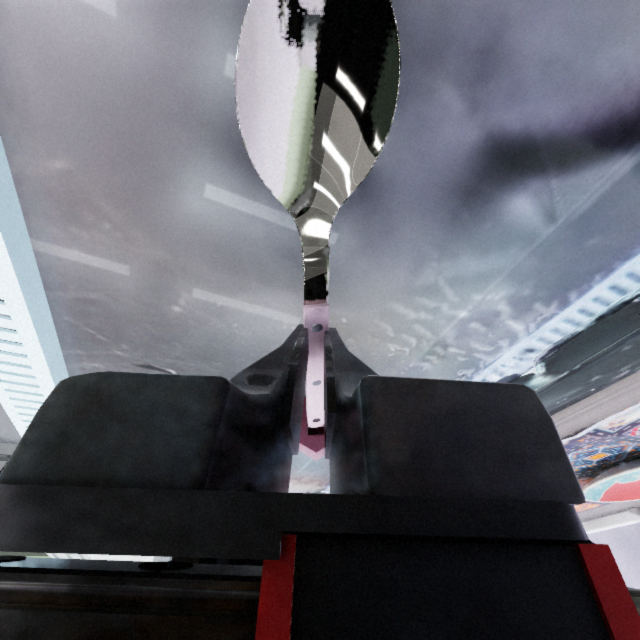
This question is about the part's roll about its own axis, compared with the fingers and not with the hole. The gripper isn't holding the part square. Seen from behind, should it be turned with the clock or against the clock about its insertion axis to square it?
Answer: It should be turned with the clock.
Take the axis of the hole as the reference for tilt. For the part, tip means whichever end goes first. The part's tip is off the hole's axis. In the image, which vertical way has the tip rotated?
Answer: Down
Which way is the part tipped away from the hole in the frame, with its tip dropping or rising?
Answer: dropping
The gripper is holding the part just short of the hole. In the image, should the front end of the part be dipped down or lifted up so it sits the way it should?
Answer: up
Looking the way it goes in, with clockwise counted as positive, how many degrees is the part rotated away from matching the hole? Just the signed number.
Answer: -7
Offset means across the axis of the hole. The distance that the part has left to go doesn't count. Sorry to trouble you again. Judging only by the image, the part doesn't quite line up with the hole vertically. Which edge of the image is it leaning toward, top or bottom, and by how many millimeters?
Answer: Top, 3.7 mm
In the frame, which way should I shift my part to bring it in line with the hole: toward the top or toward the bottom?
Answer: bottom
